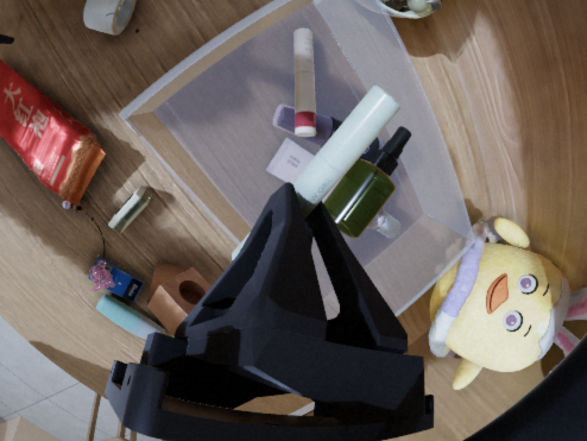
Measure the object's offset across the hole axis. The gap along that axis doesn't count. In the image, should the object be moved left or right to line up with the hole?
Left
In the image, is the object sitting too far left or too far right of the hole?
Right
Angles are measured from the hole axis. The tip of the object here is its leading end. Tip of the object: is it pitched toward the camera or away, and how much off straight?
Away, 5°
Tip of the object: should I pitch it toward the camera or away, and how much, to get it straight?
Toward, 5°
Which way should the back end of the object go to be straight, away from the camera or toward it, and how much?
Away from the camera, 5 degrees.
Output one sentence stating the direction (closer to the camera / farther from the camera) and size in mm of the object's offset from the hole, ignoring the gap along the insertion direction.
The object is 16.5 mm closer to the camera.
